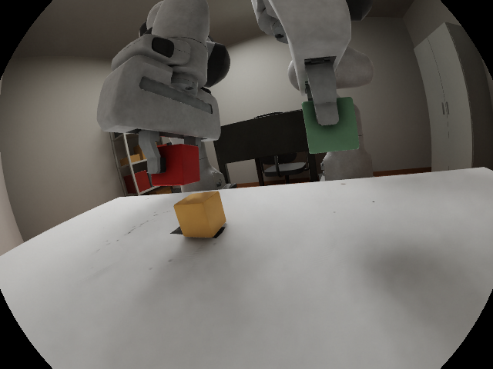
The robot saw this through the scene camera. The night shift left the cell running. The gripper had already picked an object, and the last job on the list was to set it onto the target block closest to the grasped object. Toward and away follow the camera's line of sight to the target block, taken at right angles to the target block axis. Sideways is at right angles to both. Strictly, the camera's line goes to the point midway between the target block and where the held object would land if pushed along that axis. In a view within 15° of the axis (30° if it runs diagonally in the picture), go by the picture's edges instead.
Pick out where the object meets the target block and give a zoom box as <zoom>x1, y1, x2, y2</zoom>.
<zoom>110, 100, 250, 240</zoom>
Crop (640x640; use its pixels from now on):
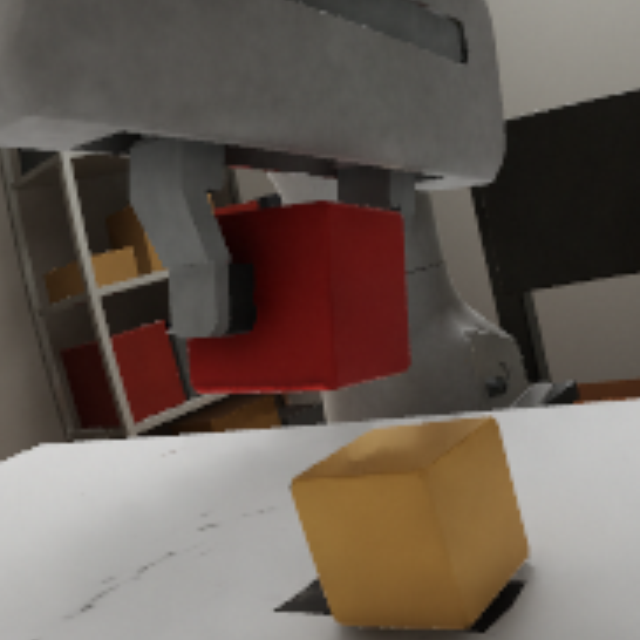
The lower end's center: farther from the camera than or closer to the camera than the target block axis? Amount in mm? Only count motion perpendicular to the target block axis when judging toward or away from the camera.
Unclear from this view: probably between 9.0 mm closer and 9.0 mm farther. I'd look again from closer, or from another side.
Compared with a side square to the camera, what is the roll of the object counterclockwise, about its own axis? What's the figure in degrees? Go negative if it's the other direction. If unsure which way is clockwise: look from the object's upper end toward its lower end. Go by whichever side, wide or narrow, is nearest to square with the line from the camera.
-32
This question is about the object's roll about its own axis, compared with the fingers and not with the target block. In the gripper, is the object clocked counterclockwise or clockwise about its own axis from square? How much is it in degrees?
10 deg counterclockwise
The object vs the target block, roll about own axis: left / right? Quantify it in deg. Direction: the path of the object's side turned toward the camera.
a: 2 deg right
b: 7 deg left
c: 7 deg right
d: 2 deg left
c
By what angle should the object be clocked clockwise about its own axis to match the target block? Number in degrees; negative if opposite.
7
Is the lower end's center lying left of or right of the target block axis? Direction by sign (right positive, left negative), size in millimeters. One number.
-20.0
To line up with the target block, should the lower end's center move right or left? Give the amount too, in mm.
20.0 mm right
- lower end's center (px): (304, 382)
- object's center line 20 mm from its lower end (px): (299, 310)
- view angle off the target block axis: 76 deg
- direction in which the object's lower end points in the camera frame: [0.04, 0.99, 0.12]
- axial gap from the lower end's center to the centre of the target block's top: 24.8 mm
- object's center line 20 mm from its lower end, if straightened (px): (286, 313)
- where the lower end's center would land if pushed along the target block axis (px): (327, 465)
